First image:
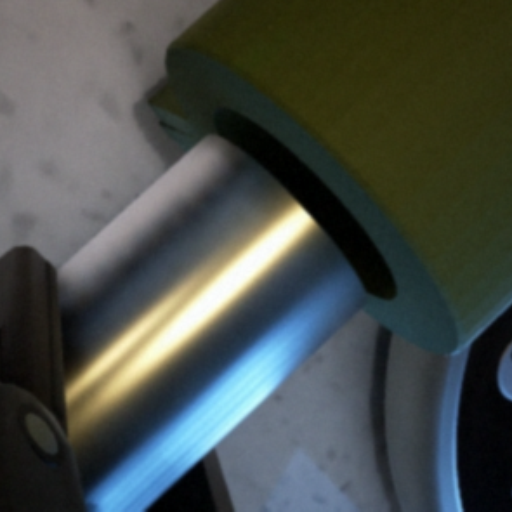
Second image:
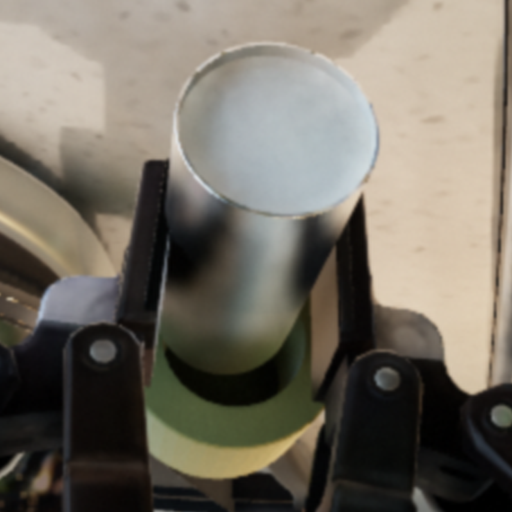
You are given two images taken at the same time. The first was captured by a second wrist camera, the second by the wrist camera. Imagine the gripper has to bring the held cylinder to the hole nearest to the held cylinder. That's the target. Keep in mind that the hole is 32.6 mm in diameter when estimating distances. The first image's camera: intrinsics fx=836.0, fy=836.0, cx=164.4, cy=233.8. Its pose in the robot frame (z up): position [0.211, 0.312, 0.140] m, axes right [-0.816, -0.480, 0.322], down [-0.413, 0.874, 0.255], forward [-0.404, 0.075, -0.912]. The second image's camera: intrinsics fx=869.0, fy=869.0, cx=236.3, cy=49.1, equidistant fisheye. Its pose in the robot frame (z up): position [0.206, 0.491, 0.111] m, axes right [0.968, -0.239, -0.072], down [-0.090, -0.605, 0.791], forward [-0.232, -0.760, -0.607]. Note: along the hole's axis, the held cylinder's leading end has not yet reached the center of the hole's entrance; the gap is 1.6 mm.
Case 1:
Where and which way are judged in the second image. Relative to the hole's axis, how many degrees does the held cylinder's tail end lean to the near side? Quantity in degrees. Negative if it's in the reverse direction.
0
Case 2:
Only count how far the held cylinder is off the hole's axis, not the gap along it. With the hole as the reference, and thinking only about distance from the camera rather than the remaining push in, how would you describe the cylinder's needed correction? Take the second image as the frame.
Closer to the camera
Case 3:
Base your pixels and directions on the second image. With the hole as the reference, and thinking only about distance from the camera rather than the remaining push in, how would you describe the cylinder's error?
Further from the camera than the target
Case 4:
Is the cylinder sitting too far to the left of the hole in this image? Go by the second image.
Yes
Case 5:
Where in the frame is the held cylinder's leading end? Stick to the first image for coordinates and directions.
(284, 220)
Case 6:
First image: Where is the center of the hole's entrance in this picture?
(300, 205)
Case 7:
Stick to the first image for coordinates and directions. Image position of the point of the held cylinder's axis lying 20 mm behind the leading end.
(175, 320)
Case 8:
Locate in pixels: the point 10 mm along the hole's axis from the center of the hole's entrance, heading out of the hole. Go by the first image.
(243, 258)
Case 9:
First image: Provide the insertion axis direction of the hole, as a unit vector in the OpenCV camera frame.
[0.74, -0.67, 0.07]
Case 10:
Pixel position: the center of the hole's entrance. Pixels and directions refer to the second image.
(234, 337)
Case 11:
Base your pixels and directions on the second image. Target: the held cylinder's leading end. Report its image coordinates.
(223, 310)
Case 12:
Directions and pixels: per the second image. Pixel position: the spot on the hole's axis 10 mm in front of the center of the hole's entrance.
(239, 323)
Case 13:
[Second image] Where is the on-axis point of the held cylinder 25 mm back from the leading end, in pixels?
(236, 267)
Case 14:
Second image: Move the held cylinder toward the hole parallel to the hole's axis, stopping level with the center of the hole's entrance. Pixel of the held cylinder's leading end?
(222, 312)
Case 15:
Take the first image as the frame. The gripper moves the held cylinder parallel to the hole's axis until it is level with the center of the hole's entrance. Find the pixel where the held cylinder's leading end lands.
(292, 212)
